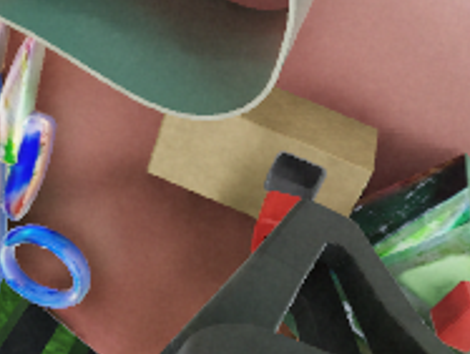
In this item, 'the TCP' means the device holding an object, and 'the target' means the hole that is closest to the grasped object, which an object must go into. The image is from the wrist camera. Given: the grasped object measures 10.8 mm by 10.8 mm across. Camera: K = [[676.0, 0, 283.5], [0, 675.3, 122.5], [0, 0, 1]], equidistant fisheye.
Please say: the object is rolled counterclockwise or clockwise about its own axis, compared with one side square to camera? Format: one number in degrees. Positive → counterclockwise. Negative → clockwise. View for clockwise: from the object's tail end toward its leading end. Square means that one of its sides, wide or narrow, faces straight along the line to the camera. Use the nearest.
+3
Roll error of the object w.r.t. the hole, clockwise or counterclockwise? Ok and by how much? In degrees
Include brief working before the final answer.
Across its leading end, its midline runs from x=263, y=206 to x=309, y=218
Matched to the hole, that would run from x=264, y=203 to x=308, y=221
So it's rolled about 10° counterclockwise
Answer: counterclockwise, 10 degrees
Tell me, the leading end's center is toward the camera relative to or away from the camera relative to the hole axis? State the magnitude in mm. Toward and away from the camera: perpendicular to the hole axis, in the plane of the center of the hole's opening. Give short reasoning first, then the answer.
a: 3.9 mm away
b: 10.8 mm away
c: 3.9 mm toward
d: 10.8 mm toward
Leading end at x=286, y=212, hole at x=294, y=179
Gap along the axis ≈ 8.0 mm
Pushed straight in, it lands at x=292, y=193
Its miss has a component of 13.6 px away from the camera
Scale that way ≈ 3.5 px/mm
Offset = 13.6 / 3.5 = 3.9 mm
Answer: a
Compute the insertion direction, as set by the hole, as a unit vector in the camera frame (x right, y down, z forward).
[0.18, -0.46, 0.87]
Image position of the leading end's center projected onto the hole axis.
x=288, y=198
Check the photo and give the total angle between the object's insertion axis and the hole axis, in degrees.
1 degree
